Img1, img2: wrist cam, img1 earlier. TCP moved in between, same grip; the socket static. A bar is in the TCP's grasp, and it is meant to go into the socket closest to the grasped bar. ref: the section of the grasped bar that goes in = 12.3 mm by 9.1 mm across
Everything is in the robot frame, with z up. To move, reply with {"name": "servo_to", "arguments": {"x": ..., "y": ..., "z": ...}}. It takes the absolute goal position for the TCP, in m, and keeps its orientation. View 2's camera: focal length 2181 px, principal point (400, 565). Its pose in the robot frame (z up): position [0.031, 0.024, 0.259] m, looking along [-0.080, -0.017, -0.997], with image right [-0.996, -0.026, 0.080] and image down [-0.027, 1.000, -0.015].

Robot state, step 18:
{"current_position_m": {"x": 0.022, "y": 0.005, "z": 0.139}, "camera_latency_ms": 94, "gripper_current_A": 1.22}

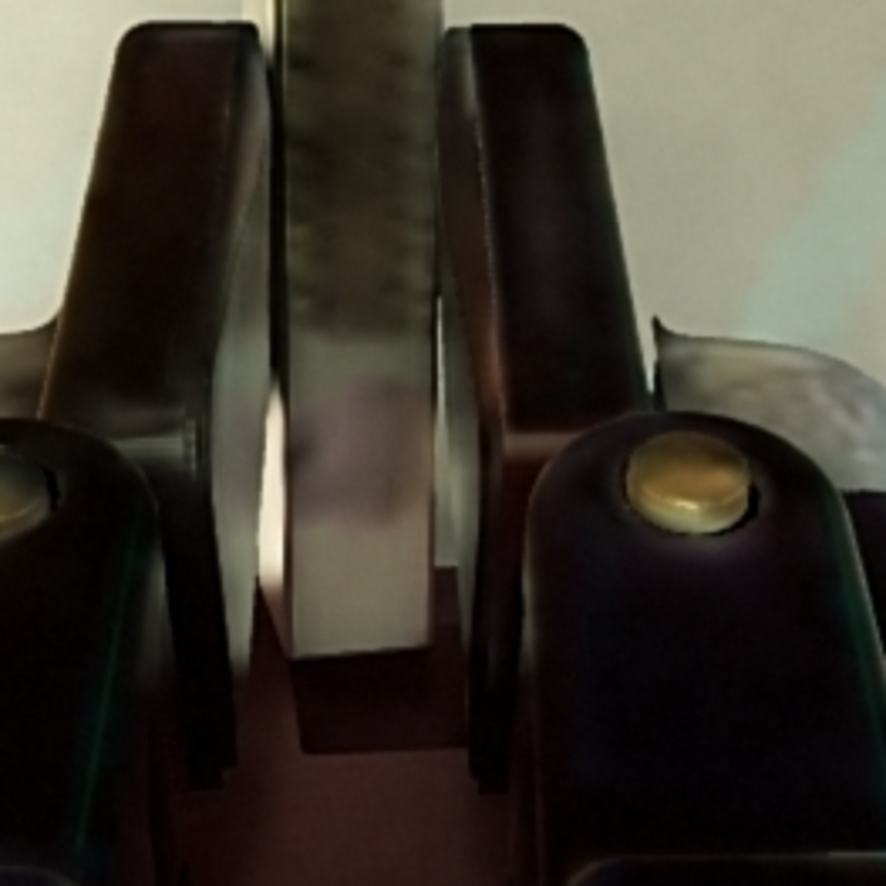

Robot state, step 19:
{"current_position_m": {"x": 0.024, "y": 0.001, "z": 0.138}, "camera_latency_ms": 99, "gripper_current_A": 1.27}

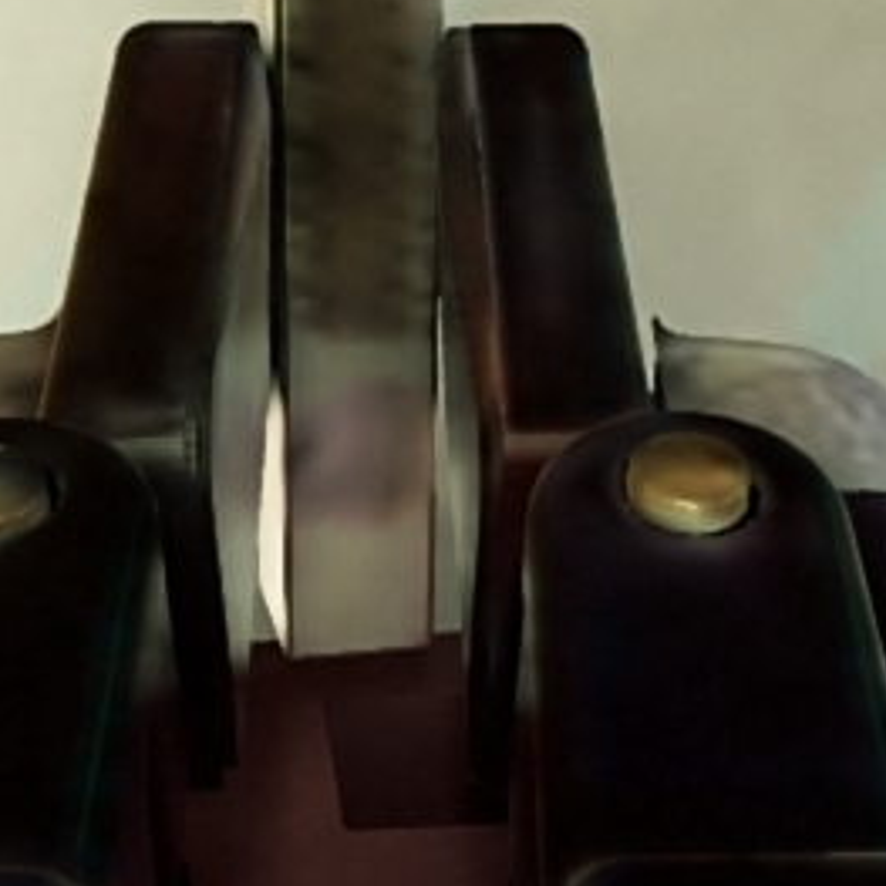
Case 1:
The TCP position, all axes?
{"x": 0.024, "y": 0.001, "z": 0.138}
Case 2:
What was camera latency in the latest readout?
99 ms
